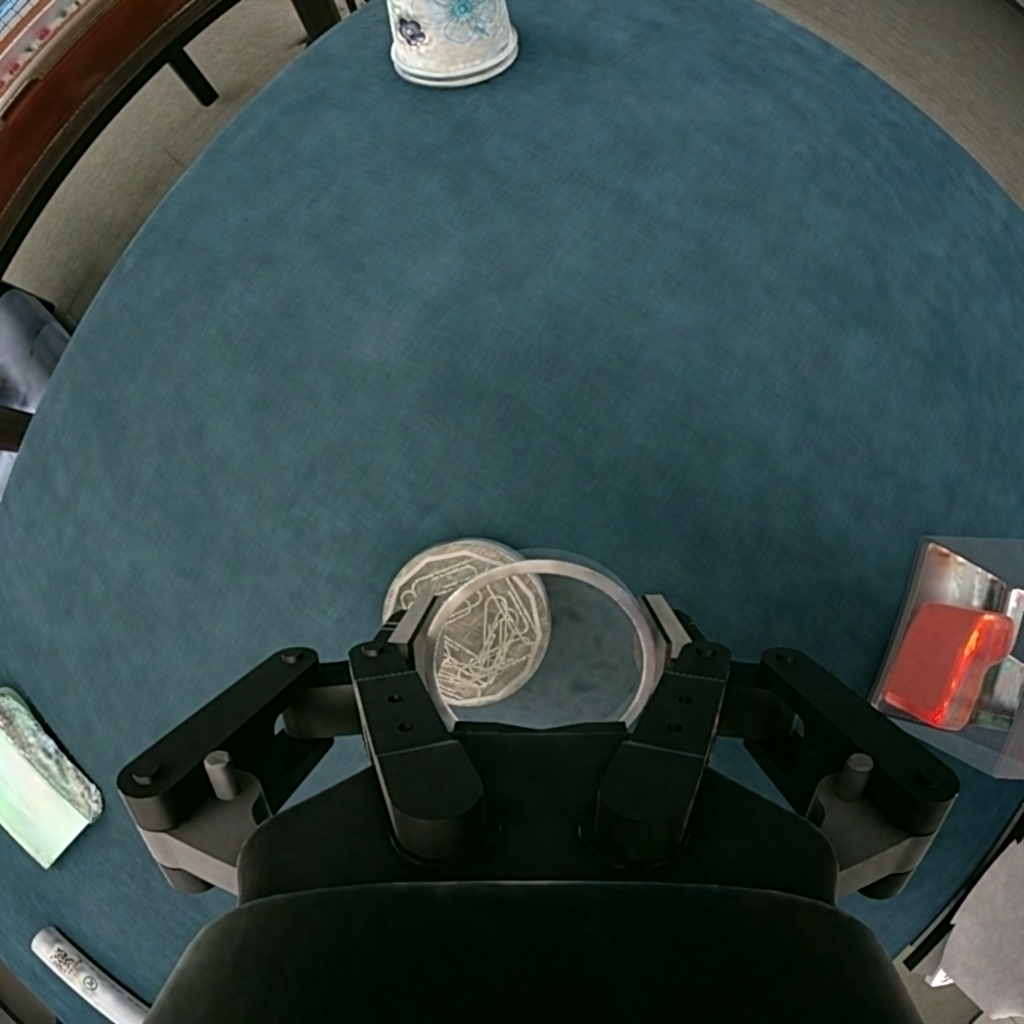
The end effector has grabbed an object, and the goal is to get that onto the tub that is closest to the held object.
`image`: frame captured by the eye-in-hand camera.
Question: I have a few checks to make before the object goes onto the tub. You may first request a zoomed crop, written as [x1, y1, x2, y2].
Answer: [250, 400, 710, 860]
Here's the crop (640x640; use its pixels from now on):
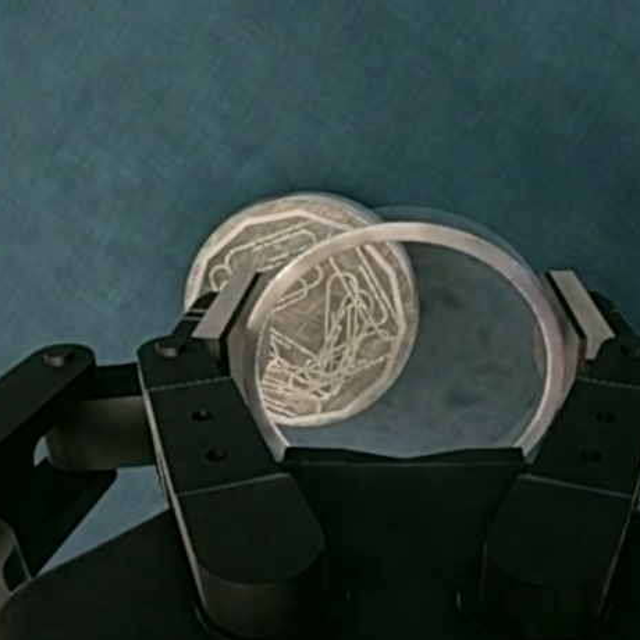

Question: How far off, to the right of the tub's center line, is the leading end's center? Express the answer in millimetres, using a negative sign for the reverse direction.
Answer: 26.4

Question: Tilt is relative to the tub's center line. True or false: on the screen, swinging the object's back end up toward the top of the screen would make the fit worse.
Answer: False

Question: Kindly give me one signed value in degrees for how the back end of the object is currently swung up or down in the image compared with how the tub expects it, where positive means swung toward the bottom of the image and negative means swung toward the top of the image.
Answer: +12.3°

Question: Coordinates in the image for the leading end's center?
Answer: (403, 351)

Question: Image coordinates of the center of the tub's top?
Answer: (294, 320)

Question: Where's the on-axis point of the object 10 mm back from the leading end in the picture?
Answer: (403, 375)

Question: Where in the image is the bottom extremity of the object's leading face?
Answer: (401, 471)

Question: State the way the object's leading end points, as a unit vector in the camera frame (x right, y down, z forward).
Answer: [0.05, -0.19, 0.98]

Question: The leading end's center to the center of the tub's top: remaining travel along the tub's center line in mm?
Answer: Can't tell exactly from nearly end-on: about 22 to 40 mm. A look from the side would help.

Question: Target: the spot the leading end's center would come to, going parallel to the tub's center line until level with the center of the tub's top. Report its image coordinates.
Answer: (402, 320)

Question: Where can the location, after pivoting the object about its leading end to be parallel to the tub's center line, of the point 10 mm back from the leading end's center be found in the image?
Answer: (403, 365)
